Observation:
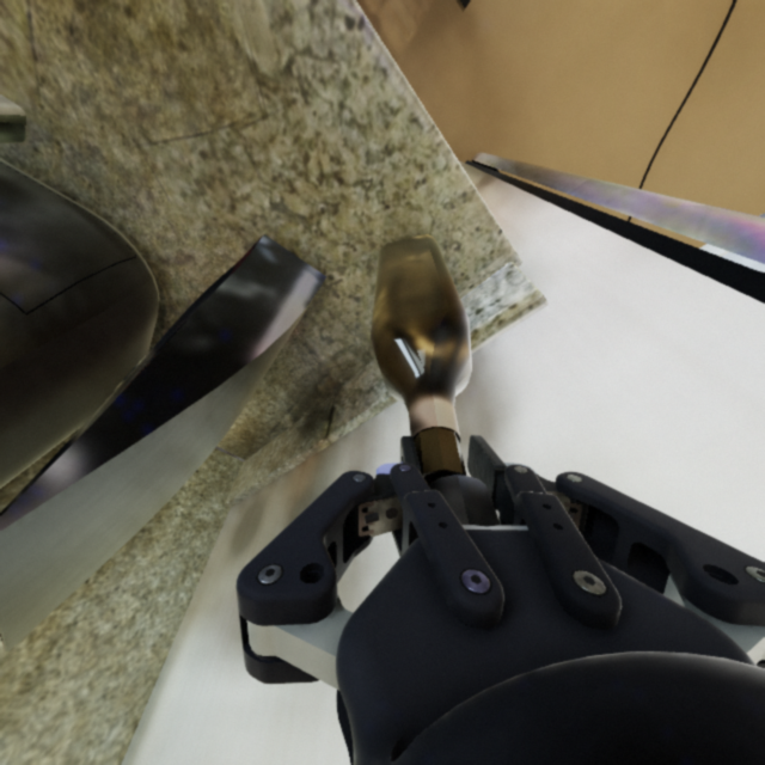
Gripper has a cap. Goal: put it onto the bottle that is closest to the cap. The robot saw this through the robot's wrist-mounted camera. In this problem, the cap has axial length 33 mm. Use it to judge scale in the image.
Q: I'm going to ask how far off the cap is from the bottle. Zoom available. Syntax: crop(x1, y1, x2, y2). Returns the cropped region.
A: crop(390, 450, 510, 570)
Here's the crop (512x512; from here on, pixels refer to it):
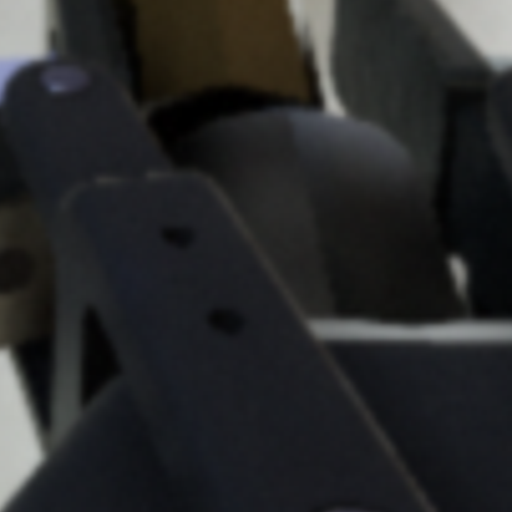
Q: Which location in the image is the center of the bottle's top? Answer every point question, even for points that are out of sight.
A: (221, 148)
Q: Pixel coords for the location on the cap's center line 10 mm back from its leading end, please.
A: (291, 280)
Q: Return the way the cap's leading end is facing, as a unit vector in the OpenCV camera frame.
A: [0.01, -0.57, 0.82]
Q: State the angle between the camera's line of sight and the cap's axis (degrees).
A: 56
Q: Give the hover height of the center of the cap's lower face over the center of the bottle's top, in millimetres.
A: 8
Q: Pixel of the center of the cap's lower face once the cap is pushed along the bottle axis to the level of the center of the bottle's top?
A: (261, 126)
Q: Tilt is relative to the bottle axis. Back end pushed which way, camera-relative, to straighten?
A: Away from the camera.
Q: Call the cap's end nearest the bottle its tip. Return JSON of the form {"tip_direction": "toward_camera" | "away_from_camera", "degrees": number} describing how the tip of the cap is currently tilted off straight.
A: {"tip_direction": "away_from_camera", "degrees": 5}
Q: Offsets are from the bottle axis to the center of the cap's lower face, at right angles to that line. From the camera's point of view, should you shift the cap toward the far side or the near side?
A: The far side
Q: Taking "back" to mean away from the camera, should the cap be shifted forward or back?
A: back
